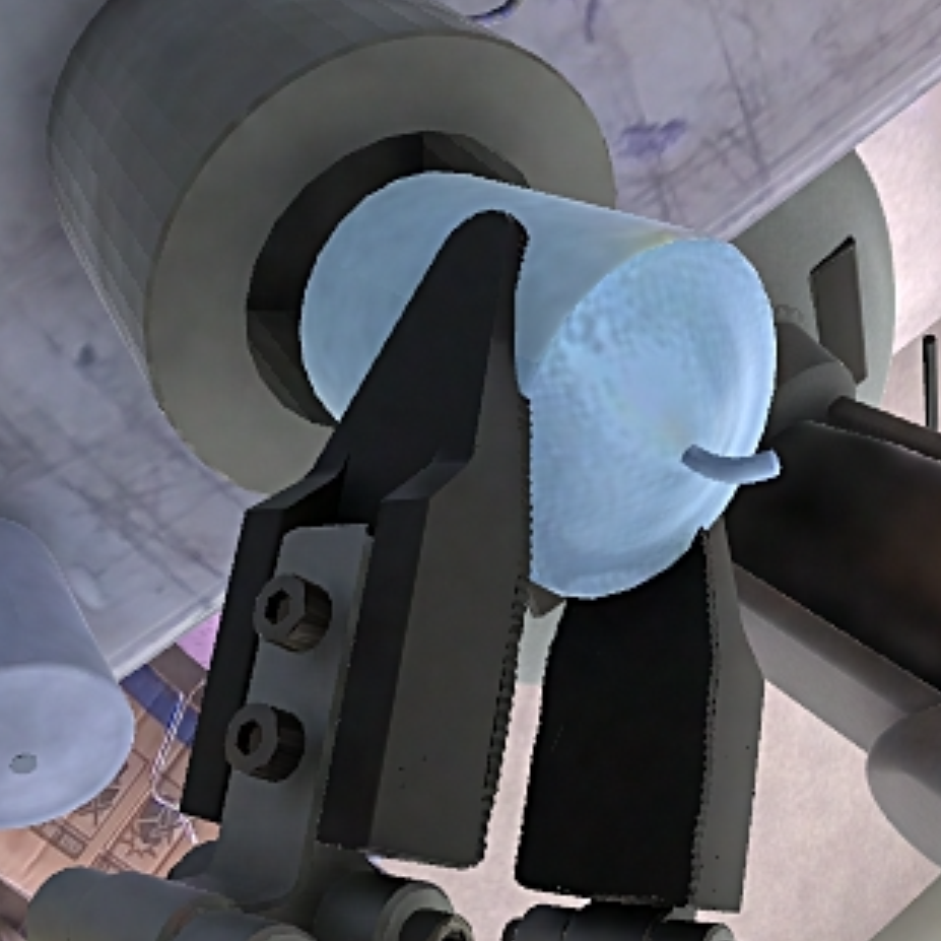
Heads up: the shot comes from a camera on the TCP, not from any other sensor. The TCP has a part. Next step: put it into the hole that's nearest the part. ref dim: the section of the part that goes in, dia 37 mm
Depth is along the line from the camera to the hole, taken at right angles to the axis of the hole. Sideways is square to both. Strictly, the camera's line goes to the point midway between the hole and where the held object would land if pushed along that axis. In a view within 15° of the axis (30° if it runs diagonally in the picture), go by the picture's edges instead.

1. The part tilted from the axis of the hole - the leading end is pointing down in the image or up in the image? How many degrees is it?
11 degrees down
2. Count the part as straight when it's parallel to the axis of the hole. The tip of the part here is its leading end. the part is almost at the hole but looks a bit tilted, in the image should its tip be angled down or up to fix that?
its tip should be angled up.
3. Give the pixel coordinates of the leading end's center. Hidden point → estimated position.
(414,304)
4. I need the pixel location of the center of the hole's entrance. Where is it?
(402,288)
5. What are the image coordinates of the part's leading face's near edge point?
(331,223)
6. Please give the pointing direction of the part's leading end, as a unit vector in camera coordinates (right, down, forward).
[-0.64, -0.26, 0.72]
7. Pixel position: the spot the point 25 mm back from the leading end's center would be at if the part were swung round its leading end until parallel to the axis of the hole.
(524,412)
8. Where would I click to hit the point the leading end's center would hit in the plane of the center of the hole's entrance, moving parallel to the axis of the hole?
(400,291)
